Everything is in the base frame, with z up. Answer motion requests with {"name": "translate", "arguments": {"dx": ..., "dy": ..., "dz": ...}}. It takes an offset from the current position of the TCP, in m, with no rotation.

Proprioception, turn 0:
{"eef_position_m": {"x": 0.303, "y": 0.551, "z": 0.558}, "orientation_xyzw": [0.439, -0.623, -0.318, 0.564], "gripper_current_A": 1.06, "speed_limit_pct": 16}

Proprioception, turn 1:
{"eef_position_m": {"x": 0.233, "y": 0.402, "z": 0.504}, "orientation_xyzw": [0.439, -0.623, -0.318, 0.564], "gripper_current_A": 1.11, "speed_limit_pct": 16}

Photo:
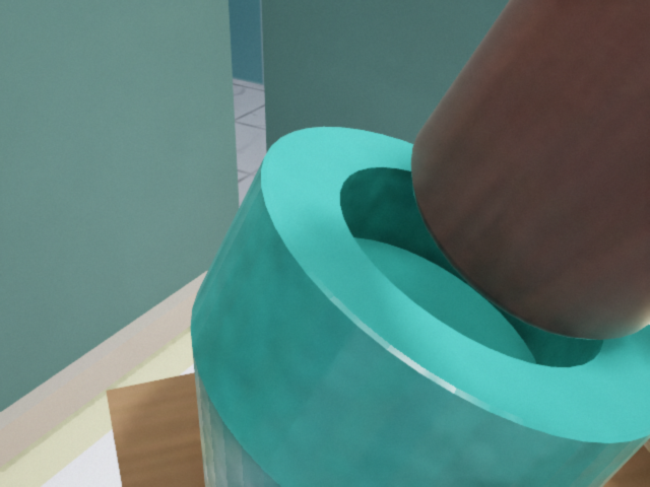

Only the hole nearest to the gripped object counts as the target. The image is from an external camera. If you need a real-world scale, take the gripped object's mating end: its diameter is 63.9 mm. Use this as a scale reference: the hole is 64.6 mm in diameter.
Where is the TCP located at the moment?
{"x": 0.233, "y": 0.402, "z": 0.504}
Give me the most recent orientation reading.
[0.439, -0.623, -0.318, 0.564]
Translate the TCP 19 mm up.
{"name": "translate", "arguments": {"dx": 0.000, "dy": 0.000, "dz": 0.019}}
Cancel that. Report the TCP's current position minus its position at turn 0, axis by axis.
{"x": -0.070, "y": -0.149, "z": -0.054}
